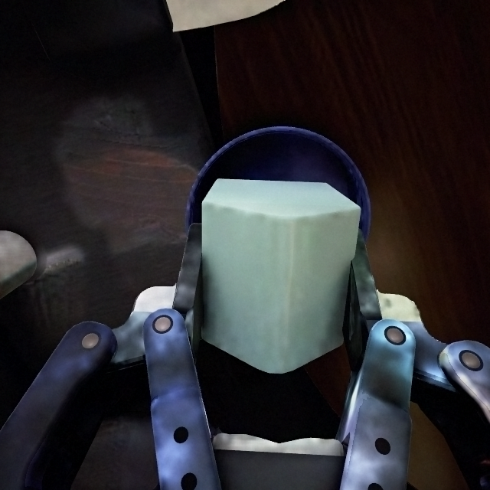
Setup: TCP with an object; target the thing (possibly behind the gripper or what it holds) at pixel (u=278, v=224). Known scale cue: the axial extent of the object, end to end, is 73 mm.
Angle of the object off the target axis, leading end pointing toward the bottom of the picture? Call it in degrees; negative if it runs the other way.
-1

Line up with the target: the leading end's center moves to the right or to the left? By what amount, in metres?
right, 0.0057 m

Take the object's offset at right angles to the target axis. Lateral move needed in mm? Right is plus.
5.7 mm

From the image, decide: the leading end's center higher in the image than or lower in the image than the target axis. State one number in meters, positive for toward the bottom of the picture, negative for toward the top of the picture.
+0.0024

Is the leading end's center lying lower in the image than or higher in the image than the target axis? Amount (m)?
lower, 0.0024 m

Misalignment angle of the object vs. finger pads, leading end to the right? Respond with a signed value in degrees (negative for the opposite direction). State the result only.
-1

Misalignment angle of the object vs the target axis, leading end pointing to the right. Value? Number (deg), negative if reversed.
+3

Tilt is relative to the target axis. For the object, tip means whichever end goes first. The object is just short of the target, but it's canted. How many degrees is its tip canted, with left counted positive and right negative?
-3°

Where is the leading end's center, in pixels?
(268, 233)

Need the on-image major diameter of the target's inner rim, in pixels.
182 px

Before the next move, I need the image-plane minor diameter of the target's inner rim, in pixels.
173 px

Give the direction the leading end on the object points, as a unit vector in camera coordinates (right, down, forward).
[0.02, -0.30, 0.95]

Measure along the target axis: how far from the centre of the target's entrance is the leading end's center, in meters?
Hard to tell when looking along the axis: roughly 0.0060 to 0.0260 m. A look from the side would help.

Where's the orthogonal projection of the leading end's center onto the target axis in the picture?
(280, 228)

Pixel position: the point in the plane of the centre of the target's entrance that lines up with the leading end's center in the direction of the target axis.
(266, 228)

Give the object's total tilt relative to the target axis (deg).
3°
